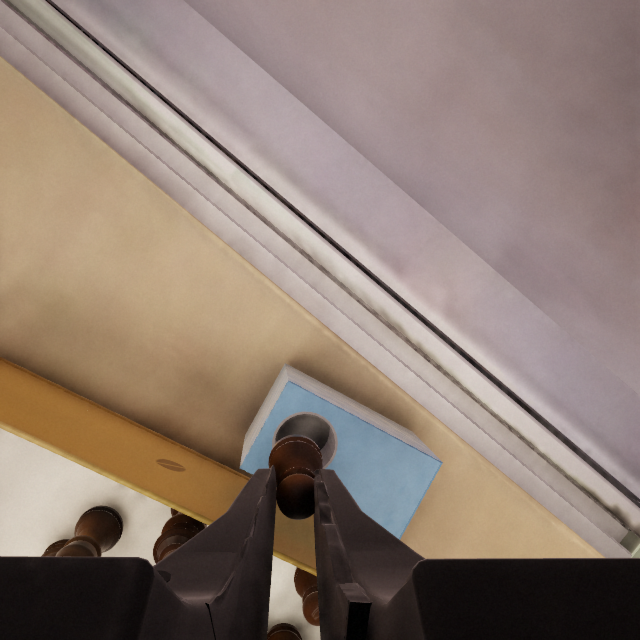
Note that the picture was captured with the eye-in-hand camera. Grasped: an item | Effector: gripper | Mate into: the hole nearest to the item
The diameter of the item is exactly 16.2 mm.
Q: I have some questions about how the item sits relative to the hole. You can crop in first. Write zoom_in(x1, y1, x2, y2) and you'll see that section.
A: zoom_in(230, 370, 370, 510)
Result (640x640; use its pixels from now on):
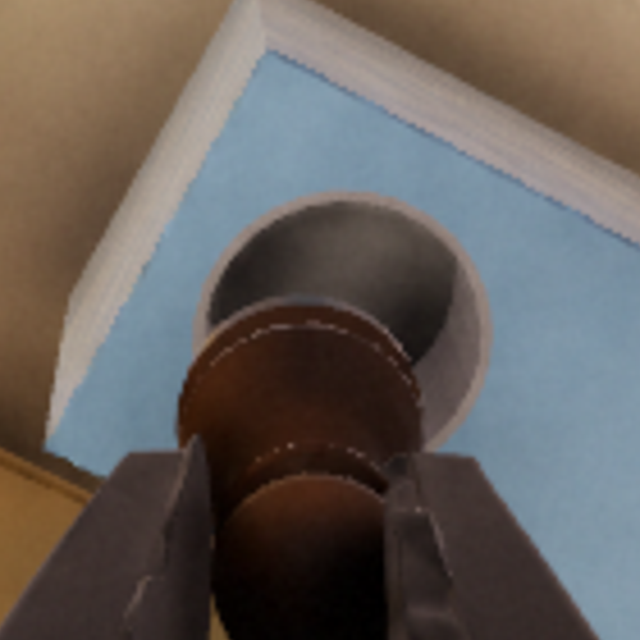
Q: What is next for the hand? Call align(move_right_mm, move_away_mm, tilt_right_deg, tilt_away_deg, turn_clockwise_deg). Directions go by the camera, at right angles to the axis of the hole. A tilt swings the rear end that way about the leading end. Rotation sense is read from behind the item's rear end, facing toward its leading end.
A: align(3.9, 1.9, 2, -7, 0)
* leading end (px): [298, 399]
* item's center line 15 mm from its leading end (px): [307, 506]
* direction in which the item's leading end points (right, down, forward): [-0.08, -0.18, 0.98]
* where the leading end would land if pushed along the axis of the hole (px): [287, 324]
